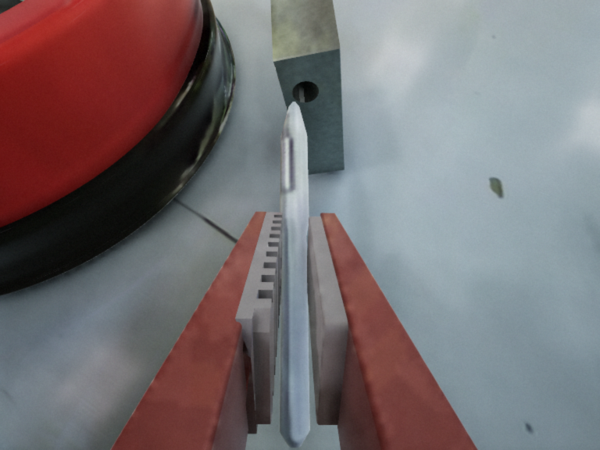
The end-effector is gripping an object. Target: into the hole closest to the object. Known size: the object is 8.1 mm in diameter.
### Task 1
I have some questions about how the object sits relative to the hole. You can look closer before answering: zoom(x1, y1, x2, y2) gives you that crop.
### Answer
zoom(230, 60, 350, 180)
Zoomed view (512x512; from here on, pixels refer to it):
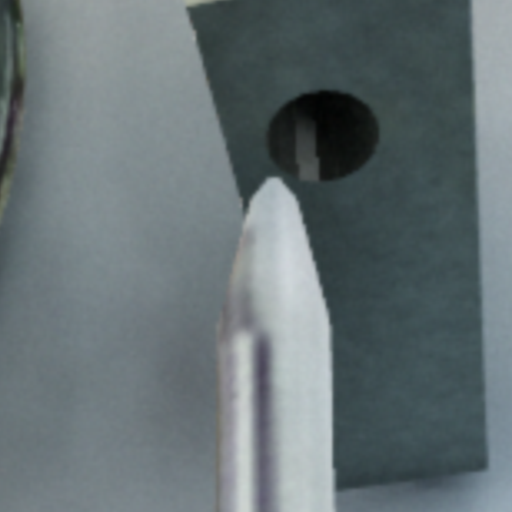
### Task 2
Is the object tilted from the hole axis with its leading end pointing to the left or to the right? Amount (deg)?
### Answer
Right, 3°
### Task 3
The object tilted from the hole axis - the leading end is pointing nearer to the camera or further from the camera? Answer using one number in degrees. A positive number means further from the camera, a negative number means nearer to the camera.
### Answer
0
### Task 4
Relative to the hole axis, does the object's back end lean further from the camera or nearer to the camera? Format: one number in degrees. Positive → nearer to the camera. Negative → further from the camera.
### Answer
0
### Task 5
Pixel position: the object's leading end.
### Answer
(273, 181)
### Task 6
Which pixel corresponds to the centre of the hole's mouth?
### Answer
(322, 138)
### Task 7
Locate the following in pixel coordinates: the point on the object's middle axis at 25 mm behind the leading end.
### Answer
(274, 460)
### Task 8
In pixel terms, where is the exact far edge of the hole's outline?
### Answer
(325, 182)
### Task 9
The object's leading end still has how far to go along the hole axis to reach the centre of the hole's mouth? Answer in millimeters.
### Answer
4.1 mm
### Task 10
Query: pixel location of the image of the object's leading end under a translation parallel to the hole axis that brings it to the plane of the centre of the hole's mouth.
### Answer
(271, 141)
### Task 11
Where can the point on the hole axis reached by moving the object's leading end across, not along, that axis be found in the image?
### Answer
(326, 178)
